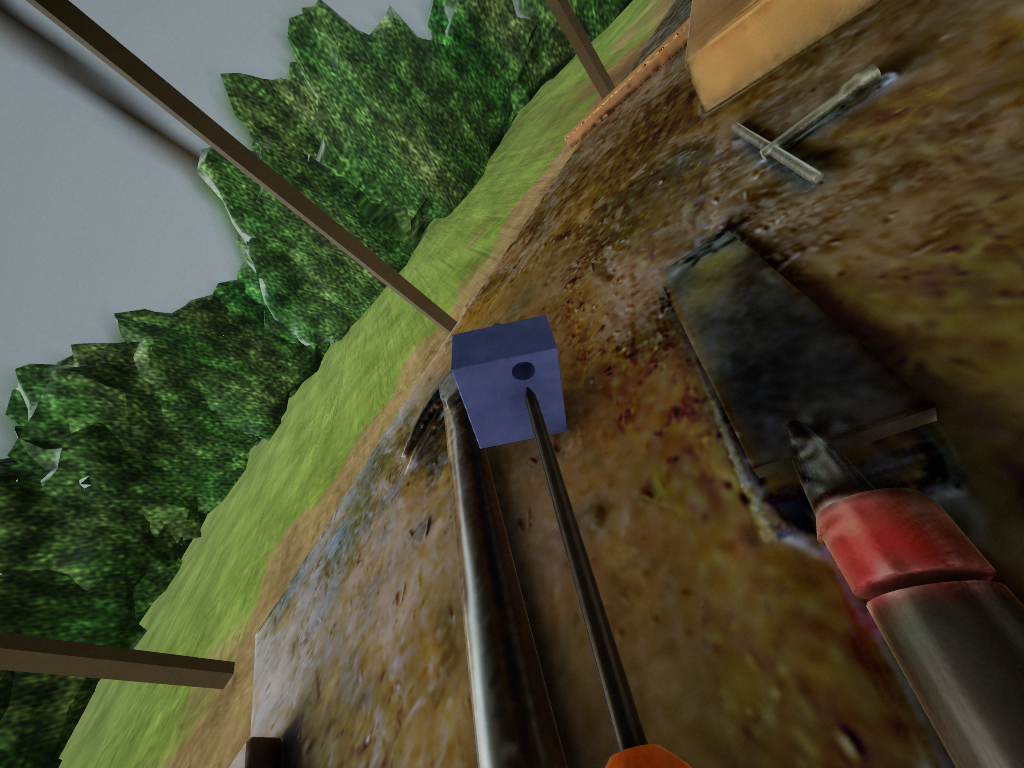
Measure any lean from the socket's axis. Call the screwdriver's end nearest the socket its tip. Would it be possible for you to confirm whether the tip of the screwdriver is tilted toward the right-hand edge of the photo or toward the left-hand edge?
It is tilted toward the left-hand edge.

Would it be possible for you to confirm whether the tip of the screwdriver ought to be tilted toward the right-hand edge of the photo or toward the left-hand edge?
It ought to be tilted toward the right-hand edge.

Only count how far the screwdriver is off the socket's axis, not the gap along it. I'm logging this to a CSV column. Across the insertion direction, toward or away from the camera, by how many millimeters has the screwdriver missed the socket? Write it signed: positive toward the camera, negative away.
-3

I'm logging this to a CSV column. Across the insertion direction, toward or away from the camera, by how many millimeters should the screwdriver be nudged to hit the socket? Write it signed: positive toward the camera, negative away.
3

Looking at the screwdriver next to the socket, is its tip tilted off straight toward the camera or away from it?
Its tip is tilted off away from the camera.

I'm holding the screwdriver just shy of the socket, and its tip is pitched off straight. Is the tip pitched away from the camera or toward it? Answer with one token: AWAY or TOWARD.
AWAY

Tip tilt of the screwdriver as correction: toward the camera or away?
As correction, the tip should be tilted 6° toward the camera.
